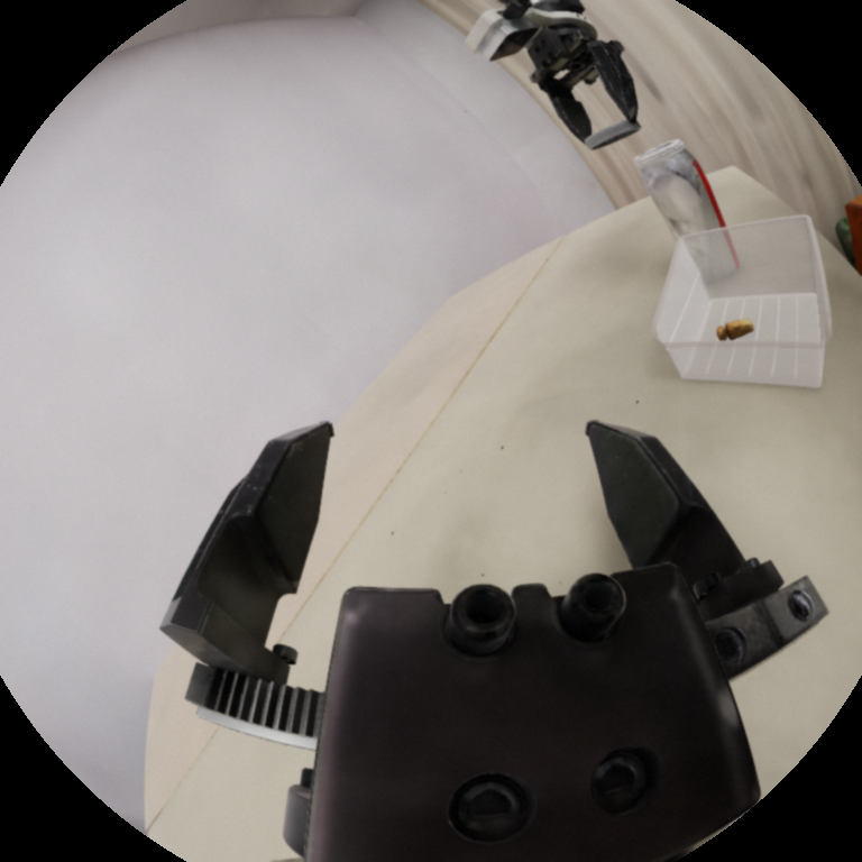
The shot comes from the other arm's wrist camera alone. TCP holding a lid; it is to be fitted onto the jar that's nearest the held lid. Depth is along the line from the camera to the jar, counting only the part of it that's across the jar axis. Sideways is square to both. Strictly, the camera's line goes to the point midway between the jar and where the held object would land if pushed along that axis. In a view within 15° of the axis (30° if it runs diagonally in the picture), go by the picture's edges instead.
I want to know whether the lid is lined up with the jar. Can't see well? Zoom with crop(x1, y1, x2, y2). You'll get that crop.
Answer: crop(560, 80, 710, 230)
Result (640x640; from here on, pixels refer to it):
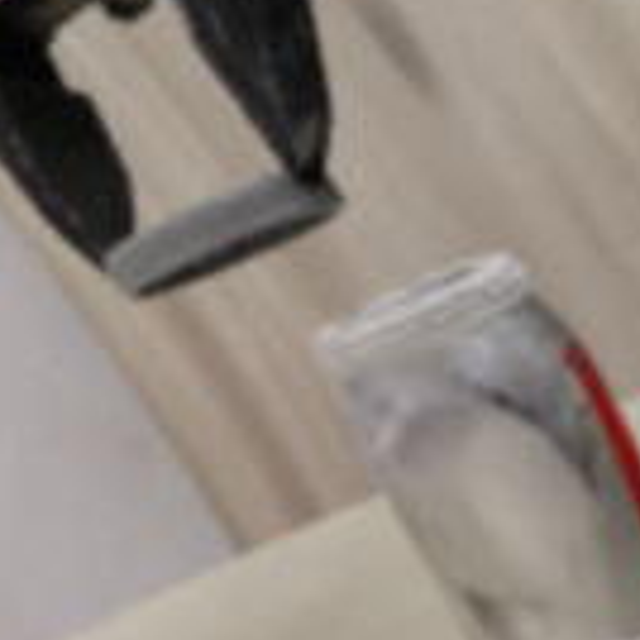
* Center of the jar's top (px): (410, 293)
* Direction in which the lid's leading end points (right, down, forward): [0.55, 0.75, 0.38]
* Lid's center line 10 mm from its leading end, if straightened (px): (205, 210)
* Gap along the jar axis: 2.00 cm
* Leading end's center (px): (236, 253)
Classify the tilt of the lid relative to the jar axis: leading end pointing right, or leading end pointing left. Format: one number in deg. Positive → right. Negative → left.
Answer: -3
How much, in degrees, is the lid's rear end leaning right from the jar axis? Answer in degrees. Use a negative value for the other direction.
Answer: 3
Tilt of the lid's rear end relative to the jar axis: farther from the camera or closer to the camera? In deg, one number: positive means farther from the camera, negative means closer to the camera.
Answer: 5
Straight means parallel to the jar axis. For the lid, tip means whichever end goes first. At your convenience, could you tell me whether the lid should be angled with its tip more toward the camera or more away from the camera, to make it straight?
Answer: Away
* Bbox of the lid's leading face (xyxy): [125, 205, 348, 302]
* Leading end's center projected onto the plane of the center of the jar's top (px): (295, 340)
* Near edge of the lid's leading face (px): (225, 245)
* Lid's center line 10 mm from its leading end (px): (208, 209)
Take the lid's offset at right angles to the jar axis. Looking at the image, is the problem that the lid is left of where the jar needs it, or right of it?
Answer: It's left of it.
